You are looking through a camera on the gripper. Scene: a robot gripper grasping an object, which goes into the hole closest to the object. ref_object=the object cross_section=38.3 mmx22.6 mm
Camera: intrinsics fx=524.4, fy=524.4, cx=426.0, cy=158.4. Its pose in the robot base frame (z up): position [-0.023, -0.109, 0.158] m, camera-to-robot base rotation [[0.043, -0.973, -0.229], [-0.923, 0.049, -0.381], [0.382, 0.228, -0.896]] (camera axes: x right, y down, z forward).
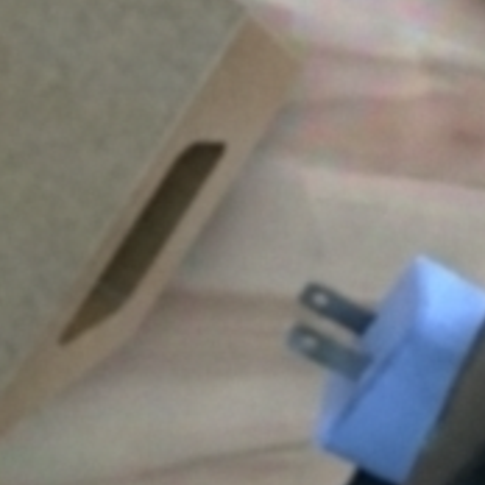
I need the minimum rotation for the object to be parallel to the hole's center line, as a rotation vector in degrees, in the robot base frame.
[-7, 5, 0]
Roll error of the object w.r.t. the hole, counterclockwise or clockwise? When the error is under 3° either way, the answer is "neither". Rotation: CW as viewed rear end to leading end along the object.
counterclockwise
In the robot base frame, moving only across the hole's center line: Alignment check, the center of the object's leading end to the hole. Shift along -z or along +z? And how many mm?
+z, 3.5 mm
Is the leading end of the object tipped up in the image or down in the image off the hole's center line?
down
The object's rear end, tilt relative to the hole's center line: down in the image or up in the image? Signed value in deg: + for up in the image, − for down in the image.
3
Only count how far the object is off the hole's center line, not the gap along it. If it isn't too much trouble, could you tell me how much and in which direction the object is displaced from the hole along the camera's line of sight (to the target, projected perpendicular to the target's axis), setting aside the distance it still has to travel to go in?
3.3 mm away from the camera
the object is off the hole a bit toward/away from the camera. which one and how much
away, 3.3 mm
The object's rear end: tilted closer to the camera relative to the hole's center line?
no
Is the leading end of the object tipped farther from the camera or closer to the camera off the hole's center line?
closer
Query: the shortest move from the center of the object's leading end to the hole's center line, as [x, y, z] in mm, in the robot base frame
[0.2, 1.5, 3.5]
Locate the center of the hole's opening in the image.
(151, 234)
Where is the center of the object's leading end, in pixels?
(297, 309)
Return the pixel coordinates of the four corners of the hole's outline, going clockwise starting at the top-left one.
(186, 140), (232, 141), (124, 307), (46, 356)
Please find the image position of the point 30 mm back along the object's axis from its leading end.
(425, 376)
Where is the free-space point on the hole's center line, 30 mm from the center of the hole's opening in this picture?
(294, 320)
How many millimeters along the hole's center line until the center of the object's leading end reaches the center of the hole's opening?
29.3 mm
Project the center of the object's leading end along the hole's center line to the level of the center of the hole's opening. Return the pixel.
(162, 228)
